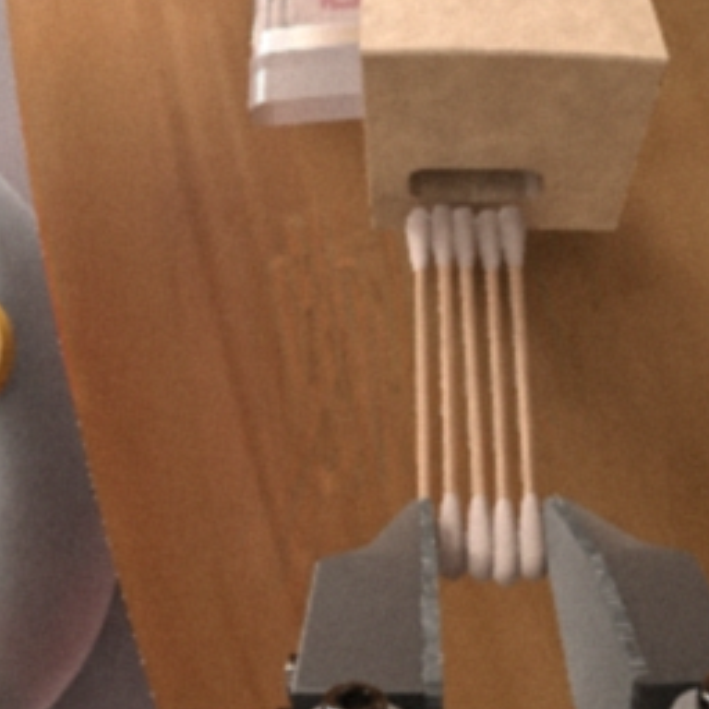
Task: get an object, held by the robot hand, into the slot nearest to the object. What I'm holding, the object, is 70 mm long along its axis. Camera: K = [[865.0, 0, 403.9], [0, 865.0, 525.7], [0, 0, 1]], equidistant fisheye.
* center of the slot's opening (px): [475, 185]
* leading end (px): [465, 207]
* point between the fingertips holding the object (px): [484, 513]
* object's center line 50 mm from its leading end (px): [477, 462]
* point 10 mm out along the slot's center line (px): [479, 229]
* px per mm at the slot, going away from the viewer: 3.6
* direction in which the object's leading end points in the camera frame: [-0.01, -0.96, 0.30]
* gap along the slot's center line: 1.0 mm
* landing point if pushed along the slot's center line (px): [465, 203]
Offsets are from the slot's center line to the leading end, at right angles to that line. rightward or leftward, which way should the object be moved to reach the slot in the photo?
rightward
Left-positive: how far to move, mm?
-2.0 mm
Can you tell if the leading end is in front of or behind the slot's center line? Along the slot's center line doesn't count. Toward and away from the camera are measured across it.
behind
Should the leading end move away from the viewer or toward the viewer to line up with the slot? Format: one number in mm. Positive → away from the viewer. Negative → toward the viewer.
-5.0
